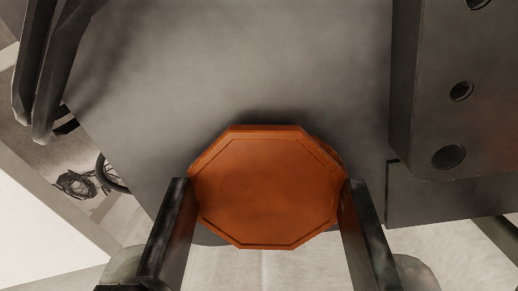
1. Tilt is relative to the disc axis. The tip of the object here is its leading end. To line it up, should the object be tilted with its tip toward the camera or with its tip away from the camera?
Tilt it 5° with its tip toward the camera.
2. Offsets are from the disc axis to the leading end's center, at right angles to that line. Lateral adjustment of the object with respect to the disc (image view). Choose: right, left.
Right
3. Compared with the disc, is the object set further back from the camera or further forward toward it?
Further forward
